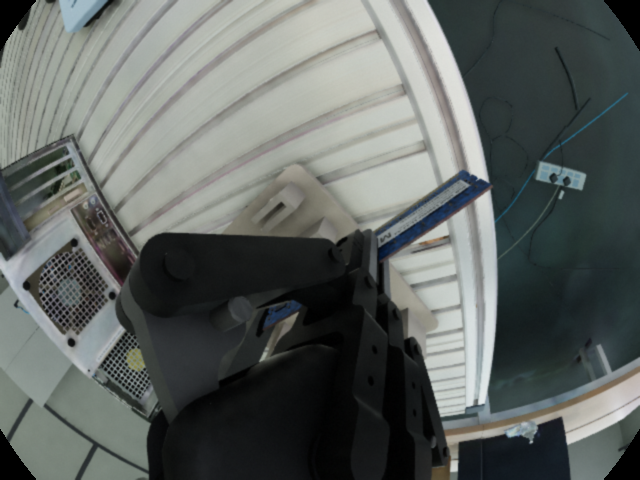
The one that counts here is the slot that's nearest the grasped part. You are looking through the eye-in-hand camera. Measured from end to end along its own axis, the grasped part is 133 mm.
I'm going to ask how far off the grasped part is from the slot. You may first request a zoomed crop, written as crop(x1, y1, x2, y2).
crop(110, 120, 430, 440)
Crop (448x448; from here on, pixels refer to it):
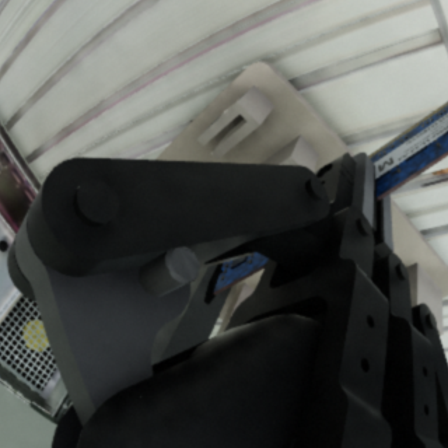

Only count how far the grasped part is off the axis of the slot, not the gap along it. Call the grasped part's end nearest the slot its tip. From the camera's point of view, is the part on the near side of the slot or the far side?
The near side.

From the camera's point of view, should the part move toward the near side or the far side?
Toward the far side.

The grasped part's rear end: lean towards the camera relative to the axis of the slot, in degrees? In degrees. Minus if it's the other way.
-11

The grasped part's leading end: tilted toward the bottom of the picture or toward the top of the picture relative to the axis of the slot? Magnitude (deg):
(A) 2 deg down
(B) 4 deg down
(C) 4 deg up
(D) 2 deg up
B

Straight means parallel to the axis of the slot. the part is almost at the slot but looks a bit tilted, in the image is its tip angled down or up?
its tip is angled down.

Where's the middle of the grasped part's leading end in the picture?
(222, 268)

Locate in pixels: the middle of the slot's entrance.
(219, 276)

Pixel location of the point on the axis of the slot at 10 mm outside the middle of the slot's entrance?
(231, 270)

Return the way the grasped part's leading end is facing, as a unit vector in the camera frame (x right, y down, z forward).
[-0.77, 0.54, 0.34]

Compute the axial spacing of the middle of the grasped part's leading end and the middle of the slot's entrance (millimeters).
20

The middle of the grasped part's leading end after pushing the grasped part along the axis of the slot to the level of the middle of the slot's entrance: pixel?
(198, 280)
